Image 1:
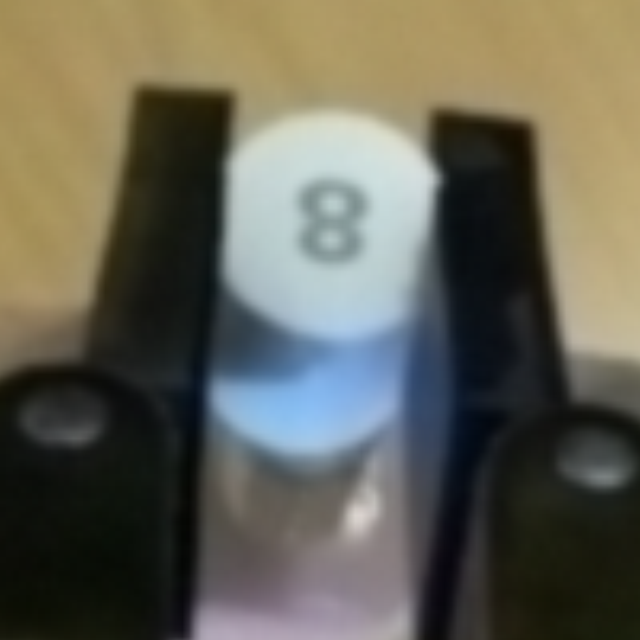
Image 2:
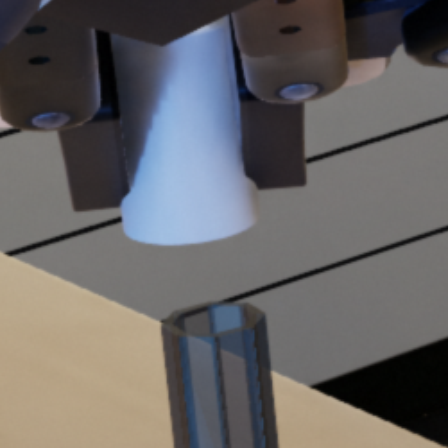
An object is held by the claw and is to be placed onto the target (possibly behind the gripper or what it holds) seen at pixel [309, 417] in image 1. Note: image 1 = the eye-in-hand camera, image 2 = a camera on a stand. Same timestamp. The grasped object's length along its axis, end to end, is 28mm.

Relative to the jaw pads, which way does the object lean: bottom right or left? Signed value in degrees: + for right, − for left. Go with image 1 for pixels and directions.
0
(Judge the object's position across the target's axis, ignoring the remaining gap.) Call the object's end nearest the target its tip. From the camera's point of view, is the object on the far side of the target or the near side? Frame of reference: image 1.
The far side
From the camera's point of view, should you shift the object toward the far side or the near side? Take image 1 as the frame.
The near side
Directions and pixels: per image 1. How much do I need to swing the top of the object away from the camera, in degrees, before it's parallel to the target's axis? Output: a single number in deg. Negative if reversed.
-1
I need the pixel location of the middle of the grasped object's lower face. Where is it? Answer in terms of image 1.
(305, 349)
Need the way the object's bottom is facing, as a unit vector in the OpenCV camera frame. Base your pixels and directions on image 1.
[-0.10, 0.33, 0.94]
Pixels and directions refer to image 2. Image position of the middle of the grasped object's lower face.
(192, 223)
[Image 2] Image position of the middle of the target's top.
(213, 318)
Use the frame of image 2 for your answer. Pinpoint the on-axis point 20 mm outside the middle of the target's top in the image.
(197, 172)
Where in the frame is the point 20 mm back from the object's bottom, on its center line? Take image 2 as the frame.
(174, 73)
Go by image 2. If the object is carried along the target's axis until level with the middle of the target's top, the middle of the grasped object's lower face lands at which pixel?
(202, 314)
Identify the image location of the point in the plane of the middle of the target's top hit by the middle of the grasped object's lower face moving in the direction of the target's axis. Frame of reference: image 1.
(295, 392)
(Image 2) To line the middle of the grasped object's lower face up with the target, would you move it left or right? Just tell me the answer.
Right
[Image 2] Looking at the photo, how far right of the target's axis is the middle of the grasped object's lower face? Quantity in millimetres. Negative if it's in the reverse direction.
-1.4
